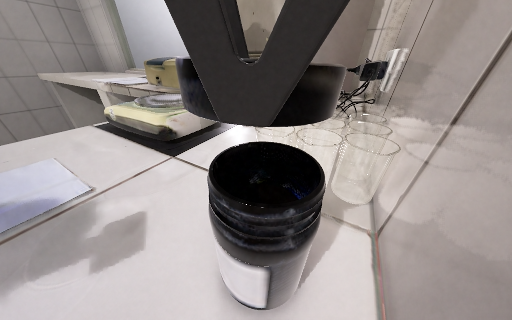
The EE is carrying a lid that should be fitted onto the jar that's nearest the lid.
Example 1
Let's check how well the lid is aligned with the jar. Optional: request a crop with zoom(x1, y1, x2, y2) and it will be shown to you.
zoom(180, 20, 420, 260)
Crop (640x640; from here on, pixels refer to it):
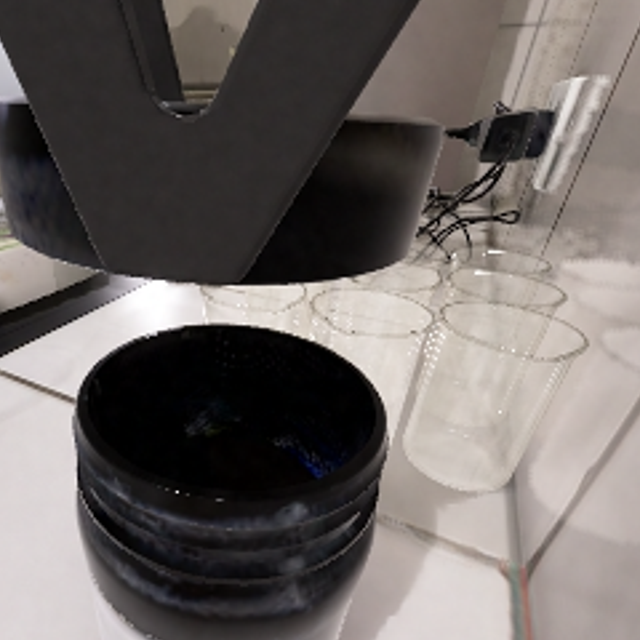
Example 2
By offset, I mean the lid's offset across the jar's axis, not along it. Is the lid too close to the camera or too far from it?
Too far
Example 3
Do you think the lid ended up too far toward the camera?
No
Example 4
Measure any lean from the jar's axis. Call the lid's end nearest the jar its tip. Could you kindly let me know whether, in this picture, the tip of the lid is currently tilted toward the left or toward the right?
The tip is tilted toward the left.
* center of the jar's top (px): (229, 385)
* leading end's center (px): (209, 222)
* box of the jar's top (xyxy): [75, 322, 389, 501]
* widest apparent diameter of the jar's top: 315 px
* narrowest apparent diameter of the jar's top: 177 px
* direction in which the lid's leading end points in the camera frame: [-0.04, 0.86, 0.52]
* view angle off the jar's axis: 57 degrees
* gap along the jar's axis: 28 mm
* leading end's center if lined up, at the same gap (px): (238, 233)
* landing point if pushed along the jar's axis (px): (206, 364)
